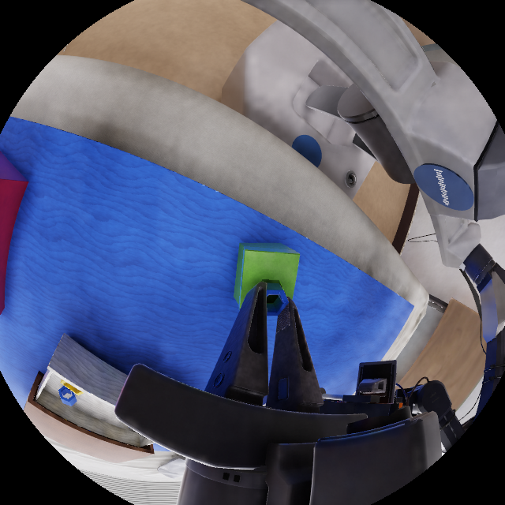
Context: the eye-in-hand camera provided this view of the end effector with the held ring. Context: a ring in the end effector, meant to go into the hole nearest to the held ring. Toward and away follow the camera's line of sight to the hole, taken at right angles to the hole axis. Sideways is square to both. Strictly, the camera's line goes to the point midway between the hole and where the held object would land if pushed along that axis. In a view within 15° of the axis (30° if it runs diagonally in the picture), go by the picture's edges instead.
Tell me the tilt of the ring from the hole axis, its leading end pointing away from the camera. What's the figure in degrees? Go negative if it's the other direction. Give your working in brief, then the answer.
Leading end at [269, 295]
10 mm back along its center line: [272, 302]
If it were straight, that would be at [271, 301]
The difference has a component of 0.7 px away from the camera
At about 1.29 px/mm, that's 0.7 / 1.29 = 0.5 mm
Its back end leans asin(0.5 / 10) = 3° that way, so its leading end points toward the camera
So: -3
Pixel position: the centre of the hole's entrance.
[269, 293]
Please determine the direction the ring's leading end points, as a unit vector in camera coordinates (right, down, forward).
[-0.15, -0.24, 0.96]
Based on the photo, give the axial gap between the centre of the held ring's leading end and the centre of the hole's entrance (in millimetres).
2.1 mm
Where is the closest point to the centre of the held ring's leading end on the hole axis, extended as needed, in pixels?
[269, 295]
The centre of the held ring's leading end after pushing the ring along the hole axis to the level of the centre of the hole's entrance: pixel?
[268, 294]
